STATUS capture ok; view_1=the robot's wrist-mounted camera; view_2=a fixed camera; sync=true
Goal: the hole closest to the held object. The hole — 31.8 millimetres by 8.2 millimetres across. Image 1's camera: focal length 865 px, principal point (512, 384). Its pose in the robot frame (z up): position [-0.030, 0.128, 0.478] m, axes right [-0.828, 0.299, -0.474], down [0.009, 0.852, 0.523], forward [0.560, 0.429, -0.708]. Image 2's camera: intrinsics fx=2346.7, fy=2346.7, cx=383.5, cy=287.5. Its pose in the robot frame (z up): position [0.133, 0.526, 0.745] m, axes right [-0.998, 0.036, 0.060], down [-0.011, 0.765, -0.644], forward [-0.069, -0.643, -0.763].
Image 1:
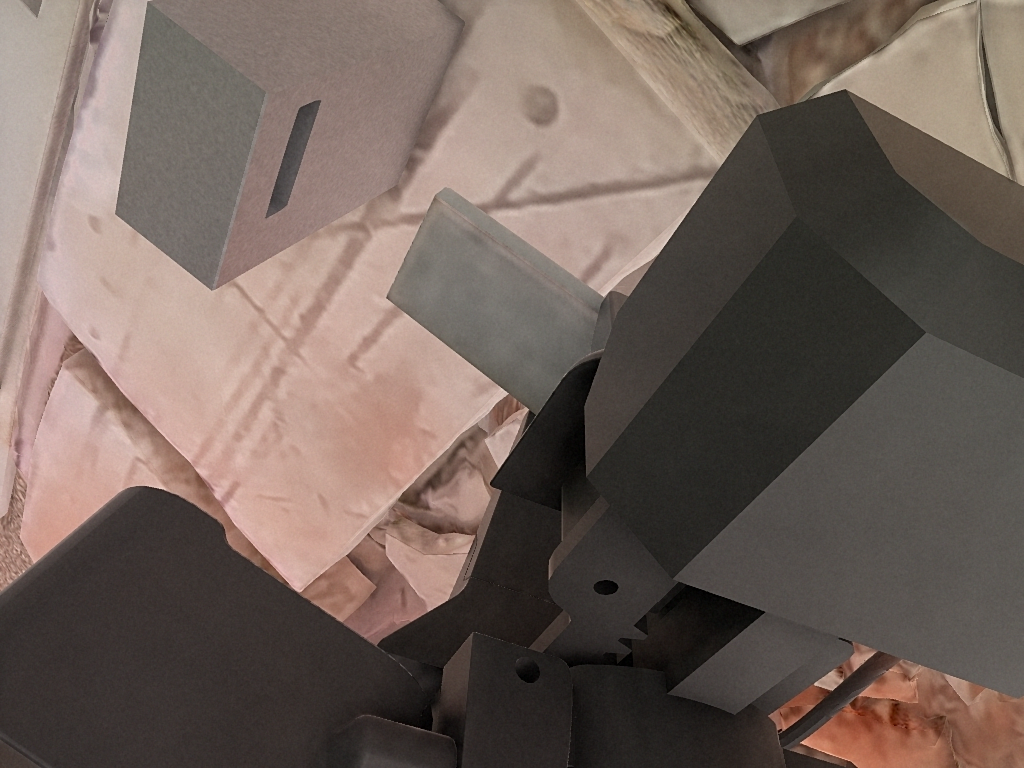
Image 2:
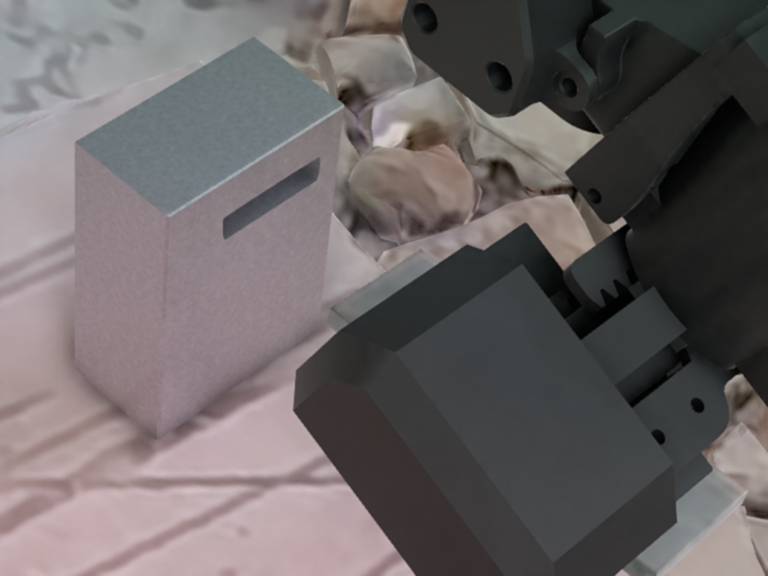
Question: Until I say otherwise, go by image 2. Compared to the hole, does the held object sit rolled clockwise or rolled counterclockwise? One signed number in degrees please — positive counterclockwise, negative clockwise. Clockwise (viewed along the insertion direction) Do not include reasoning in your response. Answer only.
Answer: -3
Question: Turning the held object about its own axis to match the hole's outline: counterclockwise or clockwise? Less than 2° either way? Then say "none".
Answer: counterclockwise
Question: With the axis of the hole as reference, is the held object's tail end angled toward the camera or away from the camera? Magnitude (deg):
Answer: away, 1°
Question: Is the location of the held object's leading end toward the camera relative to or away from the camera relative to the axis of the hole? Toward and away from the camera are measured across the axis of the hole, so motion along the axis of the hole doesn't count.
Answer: away
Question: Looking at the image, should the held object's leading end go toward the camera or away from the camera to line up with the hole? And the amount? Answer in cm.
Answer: toward, 0.29 cm
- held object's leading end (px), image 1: (414, 242)
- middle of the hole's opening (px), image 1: (292, 161)
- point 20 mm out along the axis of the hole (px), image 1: (360, 213)
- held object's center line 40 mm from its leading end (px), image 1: (556, 347)
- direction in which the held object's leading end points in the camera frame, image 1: [-0.80, -0.60, 0.08]
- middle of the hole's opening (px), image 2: (271, 198)
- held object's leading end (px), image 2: (373, 286)
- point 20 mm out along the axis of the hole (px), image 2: (331, 245)
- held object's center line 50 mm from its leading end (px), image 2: (535, 413)
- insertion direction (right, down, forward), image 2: [-0.71, -0.56, 0.42]
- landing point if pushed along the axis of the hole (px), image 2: (272, 207)
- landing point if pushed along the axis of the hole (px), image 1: (301, 155)
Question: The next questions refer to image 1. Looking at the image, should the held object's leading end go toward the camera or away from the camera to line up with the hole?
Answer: toward
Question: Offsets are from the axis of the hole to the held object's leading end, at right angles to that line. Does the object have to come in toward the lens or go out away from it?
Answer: in
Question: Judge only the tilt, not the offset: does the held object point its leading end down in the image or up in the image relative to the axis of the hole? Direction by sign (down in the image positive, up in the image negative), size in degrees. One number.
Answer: 1
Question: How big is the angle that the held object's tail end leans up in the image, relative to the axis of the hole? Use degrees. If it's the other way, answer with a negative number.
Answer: 1
